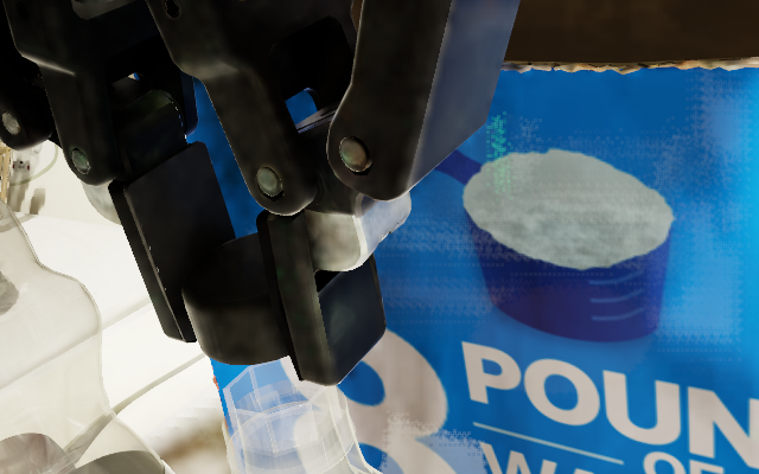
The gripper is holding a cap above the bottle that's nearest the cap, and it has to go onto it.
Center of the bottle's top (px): (277,383)
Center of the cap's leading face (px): (270,319)
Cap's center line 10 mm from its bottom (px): (256,278)
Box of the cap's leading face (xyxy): [198, 277, 342, 366]
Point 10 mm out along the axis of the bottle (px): (268,343)
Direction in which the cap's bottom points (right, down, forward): [0.21, 0.85, 0.48]
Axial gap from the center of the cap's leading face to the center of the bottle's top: 17.4 mm
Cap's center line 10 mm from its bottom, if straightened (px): (260,275)
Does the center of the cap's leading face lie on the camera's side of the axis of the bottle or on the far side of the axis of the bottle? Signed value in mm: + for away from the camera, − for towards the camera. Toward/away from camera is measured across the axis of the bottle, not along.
-3.6
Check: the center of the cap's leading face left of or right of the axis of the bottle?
Right
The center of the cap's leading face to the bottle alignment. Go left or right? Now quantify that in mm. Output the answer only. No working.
1.5 mm left
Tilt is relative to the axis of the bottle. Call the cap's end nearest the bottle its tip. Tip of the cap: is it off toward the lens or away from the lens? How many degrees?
Away from the lens, 5°
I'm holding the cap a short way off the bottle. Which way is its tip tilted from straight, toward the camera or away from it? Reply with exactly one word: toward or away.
away
